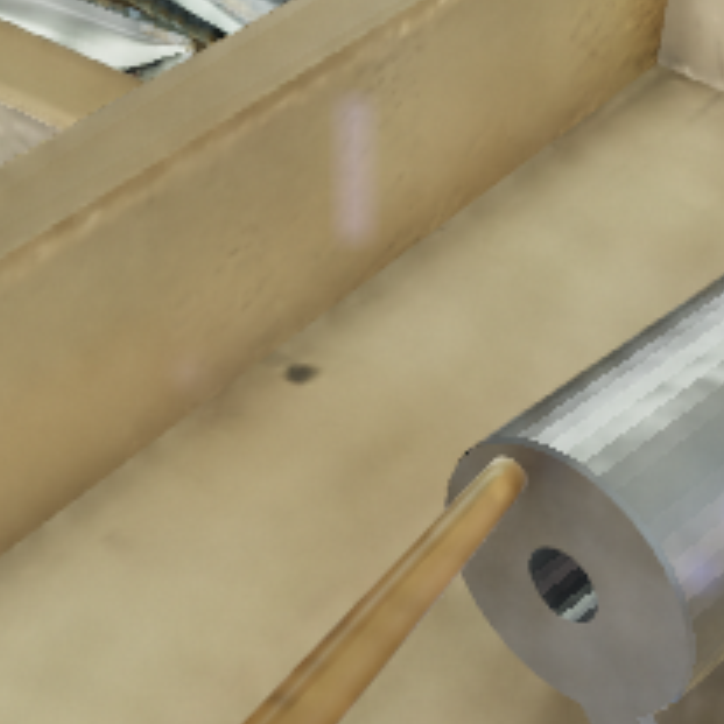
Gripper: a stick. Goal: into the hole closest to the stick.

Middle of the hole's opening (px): (563, 585)

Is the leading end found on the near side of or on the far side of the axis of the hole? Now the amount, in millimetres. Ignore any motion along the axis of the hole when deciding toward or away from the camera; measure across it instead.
5.0 mm to the near side

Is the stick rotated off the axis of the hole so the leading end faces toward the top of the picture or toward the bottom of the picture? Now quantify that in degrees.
10.6° up

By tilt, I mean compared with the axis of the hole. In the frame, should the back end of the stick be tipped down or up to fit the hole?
up

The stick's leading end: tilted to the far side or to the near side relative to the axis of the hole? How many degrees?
2.1° to the far side
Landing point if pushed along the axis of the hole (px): (518, 467)
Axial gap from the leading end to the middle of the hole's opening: 0.9 mm
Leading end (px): (510, 473)
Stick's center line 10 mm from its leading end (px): (437, 556)
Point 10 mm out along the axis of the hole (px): (477, 652)
